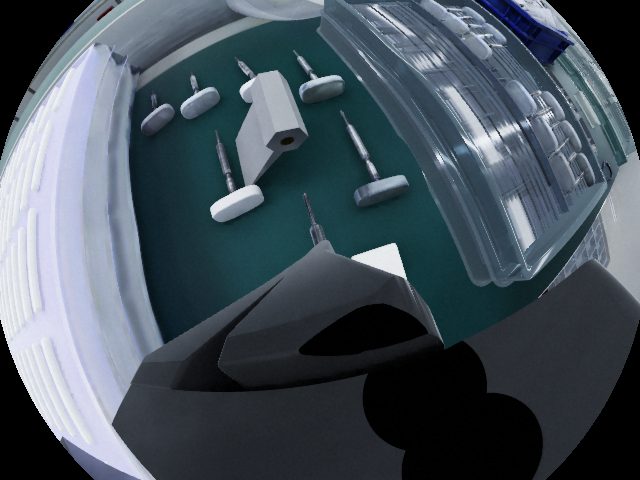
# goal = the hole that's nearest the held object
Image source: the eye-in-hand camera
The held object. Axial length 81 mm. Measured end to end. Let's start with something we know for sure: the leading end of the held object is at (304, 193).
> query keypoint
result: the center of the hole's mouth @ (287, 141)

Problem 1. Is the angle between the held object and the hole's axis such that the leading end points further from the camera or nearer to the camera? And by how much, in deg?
12 deg further
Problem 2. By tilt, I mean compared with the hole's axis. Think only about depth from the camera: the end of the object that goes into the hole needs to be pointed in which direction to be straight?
Toward the camera
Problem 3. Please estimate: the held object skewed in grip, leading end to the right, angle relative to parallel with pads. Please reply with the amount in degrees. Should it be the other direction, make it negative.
0
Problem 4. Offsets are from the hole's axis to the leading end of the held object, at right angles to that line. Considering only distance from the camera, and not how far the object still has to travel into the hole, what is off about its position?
It is too far from the camera
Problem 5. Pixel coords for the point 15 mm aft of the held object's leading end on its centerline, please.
(313, 219)
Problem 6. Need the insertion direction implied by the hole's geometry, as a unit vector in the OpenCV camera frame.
[-0.31, -0.94, 0.12]
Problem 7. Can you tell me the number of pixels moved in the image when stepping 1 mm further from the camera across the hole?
1.0
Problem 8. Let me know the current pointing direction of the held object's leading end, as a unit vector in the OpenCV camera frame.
[-0.29, -0.90, 0.31]
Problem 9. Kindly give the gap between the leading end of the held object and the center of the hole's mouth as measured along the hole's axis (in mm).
30
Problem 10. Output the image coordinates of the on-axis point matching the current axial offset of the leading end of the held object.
(303, 191)
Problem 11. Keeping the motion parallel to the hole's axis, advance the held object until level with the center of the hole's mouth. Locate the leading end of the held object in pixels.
(288, 144)
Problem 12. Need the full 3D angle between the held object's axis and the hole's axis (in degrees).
12
